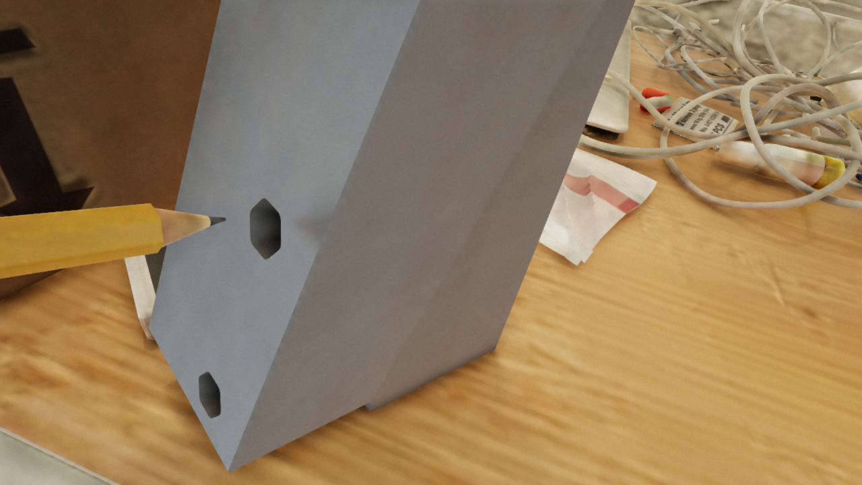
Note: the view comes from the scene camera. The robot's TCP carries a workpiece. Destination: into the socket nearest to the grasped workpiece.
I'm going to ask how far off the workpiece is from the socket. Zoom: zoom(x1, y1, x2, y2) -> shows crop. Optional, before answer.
zoom(0, 60, 360, 420)
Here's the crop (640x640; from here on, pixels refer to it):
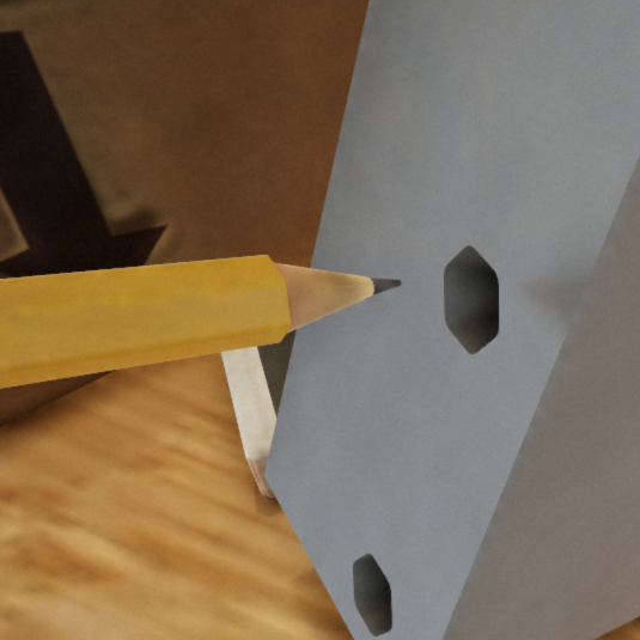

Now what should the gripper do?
Tilt the workpiece's tail end 3° up in the image and 3° towards the camera, pivoting on its leading end. Move the workpiece 2.4 mm down in the image and 1.7 mm away from the camera. Then push it straight in.
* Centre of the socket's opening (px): [470, 300]
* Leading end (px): [400, 282]
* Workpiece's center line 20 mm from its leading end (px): [165, 312]
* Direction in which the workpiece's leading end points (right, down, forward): [0.66, -0.16, 0.74]
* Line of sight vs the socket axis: 59°
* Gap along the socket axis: 8.6 mm
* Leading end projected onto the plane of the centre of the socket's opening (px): [476, 277]
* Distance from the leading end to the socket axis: 2.9 mm
